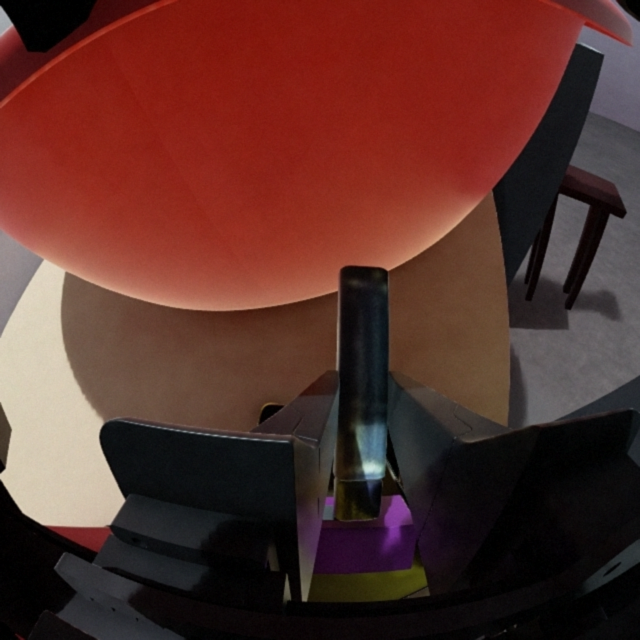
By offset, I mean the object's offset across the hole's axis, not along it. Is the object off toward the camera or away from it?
toward
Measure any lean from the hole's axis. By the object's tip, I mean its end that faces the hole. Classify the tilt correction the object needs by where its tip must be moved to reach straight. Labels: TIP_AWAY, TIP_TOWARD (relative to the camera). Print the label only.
TIP_AWAY
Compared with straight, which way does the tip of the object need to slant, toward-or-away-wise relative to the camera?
Away from the camera
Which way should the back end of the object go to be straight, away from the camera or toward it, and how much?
Toward the camera, 3 degrees.
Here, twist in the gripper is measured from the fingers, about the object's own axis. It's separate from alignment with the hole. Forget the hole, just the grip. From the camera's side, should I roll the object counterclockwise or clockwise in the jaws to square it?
clockwise
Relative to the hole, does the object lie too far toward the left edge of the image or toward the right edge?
It lies too far toward the right edge.
